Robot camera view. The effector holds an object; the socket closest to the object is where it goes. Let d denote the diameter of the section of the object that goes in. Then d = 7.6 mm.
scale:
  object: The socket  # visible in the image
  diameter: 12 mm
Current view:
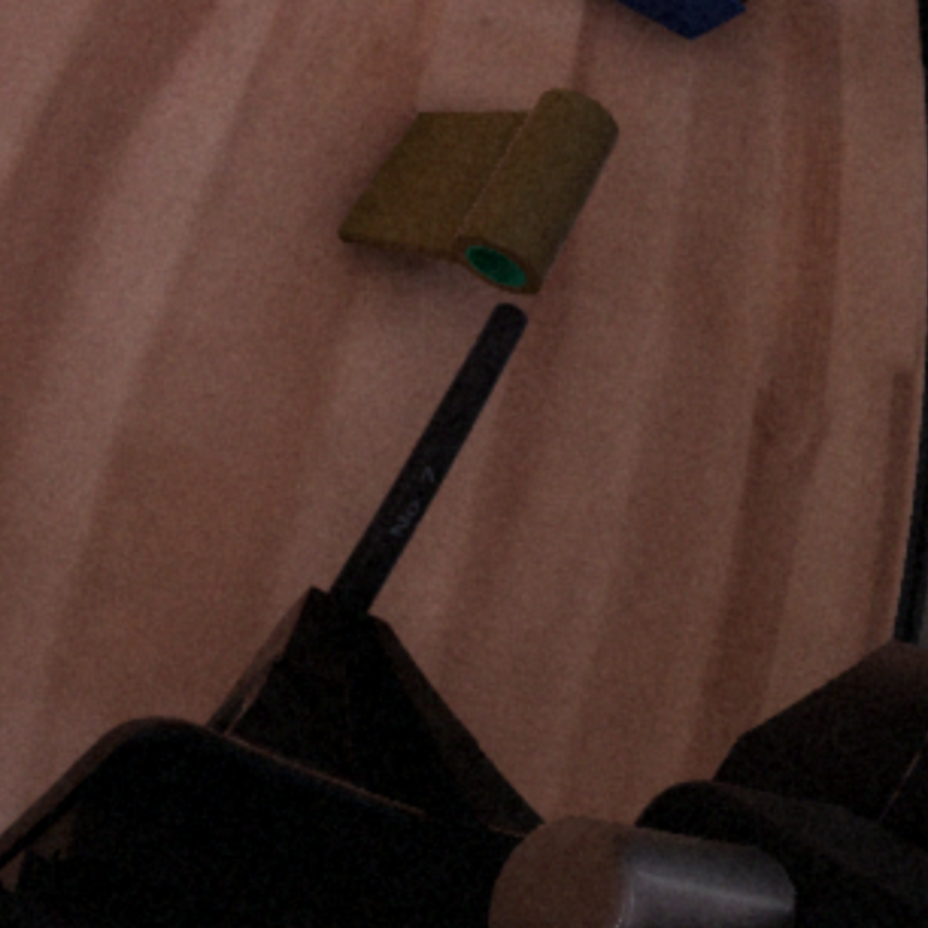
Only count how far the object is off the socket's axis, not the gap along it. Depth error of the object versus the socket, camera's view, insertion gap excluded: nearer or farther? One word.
nearer
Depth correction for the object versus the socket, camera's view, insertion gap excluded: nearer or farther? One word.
farther
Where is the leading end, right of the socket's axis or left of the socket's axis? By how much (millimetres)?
right, 7 mm
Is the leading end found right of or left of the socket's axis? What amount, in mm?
right, 7 mm
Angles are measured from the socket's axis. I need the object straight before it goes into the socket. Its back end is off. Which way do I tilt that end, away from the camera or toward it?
Toward the camera.
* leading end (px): [515, 306]
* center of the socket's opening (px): [495, 266]
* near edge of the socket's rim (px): [501, 255]
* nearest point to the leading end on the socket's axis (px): [476, 299]
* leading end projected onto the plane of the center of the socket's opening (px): [534, 272]
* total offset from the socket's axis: 10 mm
